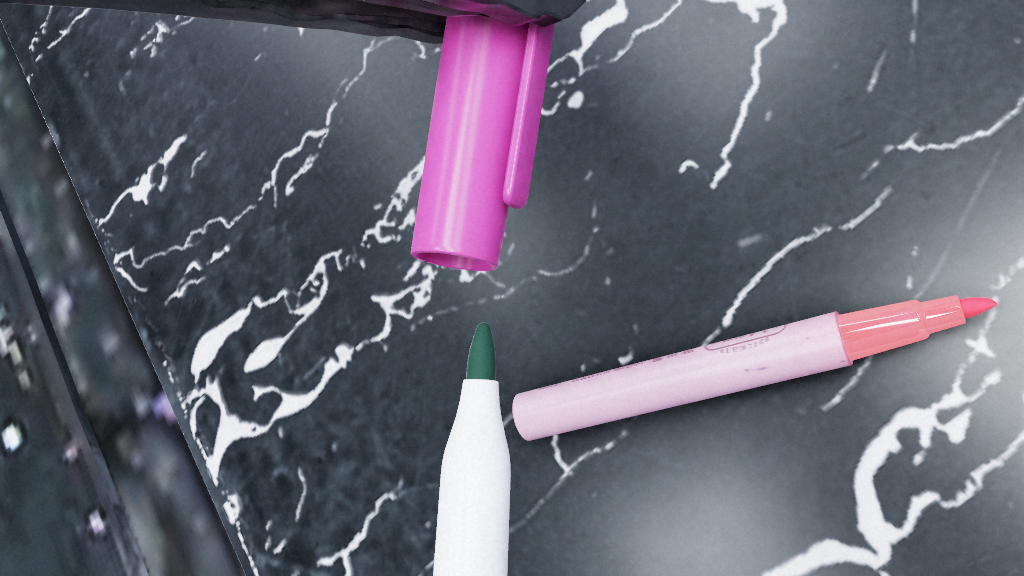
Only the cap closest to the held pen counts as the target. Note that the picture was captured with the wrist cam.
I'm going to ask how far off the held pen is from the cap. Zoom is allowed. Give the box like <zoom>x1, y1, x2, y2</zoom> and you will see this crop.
<zoom>340, 206, 710, 576</zoom>
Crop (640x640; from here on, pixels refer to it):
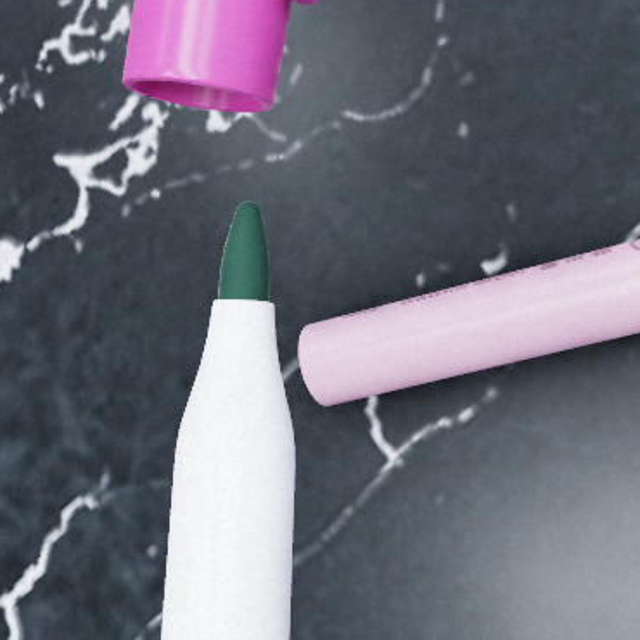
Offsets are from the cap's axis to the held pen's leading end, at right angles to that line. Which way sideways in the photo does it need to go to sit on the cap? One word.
left
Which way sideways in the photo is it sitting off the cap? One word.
right
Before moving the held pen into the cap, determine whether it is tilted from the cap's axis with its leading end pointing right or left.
Left
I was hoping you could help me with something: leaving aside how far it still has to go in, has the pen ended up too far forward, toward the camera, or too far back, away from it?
forward
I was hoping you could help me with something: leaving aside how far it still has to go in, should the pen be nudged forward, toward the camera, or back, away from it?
back
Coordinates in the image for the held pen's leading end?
[249, 201]
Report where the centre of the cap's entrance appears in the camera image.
[197, 95]
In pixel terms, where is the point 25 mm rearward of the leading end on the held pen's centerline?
[228, 578]
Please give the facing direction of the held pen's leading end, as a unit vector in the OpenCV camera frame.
[0.05, -0.99, 0.16]
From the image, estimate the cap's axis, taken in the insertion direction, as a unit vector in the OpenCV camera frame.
[0.15, -0.98, 0.14]
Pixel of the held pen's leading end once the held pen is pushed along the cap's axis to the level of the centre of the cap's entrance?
[264, 99]
